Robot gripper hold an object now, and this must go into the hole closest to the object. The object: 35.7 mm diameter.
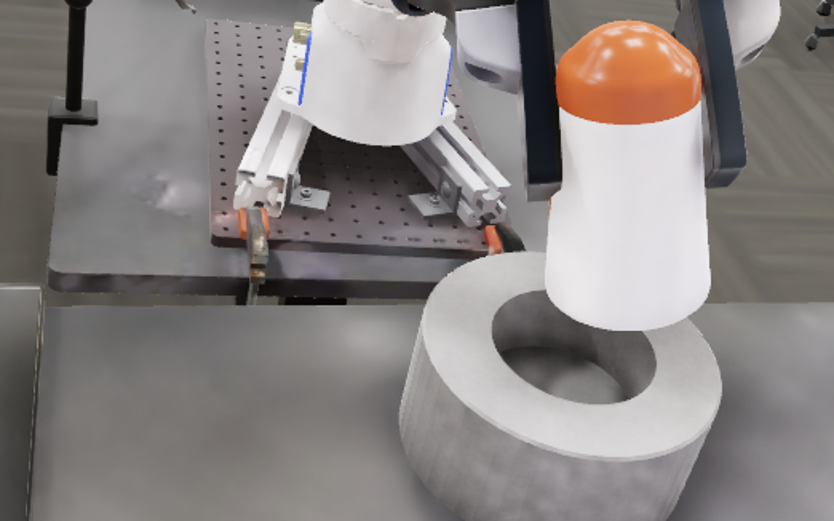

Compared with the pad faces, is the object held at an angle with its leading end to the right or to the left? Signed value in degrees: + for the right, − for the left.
0

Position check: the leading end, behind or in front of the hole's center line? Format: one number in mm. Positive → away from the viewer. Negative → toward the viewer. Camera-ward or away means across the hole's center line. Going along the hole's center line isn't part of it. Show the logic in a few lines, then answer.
Leading end at [627, 287], hole at [574, 344]
Gap along the axis ≈ 10.1 mm
Pushed straight in, it lands at [614, 322]
Its miss has a component of 33.4 px away from the viewer
Scale that way ≈ 2.77 px/mm
Offset = 33.4 / 2.77 = 12.1 mm
=> 12.1

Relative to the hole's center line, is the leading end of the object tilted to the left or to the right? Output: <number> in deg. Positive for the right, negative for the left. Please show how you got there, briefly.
Leading end at [627, 287]
50 mm back along its center line: [627, 74]
If it were straight, that would be at [698, 89]
The difference has a component of 72.3 px to the left
At about 5.1 px/mm, that's 72.3 / 5.1 = 14.2 mm
Its rear end leans asin(14.2 / 50) = 16° that way, so its leading end points to the right
=> 16

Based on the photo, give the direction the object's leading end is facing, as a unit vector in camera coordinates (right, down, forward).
[0.04, 0.88, 0.47]

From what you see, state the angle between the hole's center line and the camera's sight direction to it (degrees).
52°

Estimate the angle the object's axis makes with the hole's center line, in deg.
16°
